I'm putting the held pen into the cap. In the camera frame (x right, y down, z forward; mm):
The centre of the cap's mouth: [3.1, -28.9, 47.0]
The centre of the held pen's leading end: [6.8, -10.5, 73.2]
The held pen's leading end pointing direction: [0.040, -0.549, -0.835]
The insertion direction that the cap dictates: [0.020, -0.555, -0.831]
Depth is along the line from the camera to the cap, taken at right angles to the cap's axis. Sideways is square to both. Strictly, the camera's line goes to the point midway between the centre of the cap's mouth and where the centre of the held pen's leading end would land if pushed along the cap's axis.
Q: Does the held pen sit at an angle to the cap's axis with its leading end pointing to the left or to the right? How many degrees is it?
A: 1° right
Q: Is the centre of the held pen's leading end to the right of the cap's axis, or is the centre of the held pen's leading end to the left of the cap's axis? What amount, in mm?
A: 4.4 mm right
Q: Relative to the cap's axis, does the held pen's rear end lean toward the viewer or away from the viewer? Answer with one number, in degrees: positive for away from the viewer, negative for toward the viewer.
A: 0
